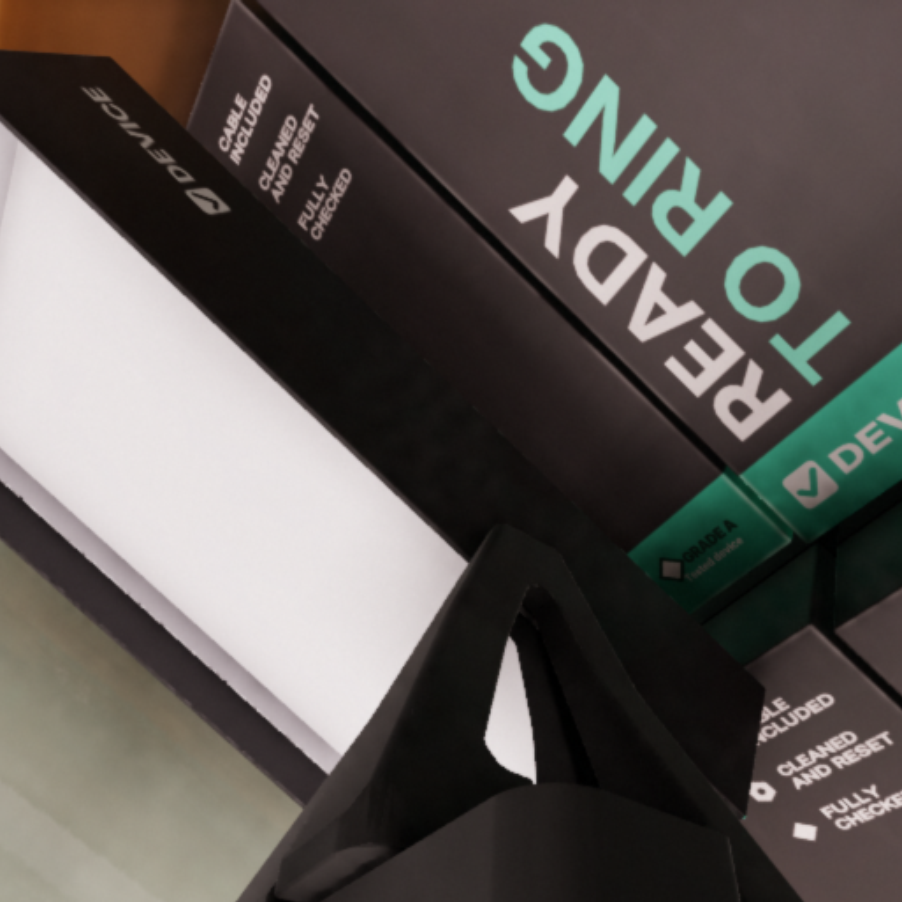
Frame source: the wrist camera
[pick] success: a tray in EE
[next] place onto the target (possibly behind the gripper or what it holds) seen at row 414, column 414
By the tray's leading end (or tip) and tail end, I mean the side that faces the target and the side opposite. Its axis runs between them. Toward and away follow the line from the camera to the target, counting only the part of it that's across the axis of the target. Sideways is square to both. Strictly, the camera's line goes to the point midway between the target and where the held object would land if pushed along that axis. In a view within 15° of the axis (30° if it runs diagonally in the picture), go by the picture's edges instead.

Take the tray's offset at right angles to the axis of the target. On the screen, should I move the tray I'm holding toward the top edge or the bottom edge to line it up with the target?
top
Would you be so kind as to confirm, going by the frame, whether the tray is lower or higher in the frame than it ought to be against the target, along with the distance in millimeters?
Lower, 13.0 mm
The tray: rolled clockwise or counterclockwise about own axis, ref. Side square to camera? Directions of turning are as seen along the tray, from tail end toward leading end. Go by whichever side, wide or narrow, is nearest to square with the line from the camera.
counterclockwise
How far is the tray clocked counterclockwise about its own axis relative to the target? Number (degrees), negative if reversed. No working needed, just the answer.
-0.8
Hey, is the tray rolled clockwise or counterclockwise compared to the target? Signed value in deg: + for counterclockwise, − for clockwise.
-0.8
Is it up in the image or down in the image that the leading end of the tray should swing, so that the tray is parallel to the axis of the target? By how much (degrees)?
down, 1.4°
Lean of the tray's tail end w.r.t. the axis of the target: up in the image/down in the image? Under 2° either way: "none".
none
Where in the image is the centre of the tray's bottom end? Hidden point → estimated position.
(348, 520)
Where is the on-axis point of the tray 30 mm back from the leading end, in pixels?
(275, 579)
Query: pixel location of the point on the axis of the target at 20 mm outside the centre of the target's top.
(380, 436)
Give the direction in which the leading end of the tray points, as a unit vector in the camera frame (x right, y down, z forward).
[0.38, -0.49, 0.79]
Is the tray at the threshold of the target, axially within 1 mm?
no
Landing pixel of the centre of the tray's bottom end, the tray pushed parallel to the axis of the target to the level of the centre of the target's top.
(430, 457)
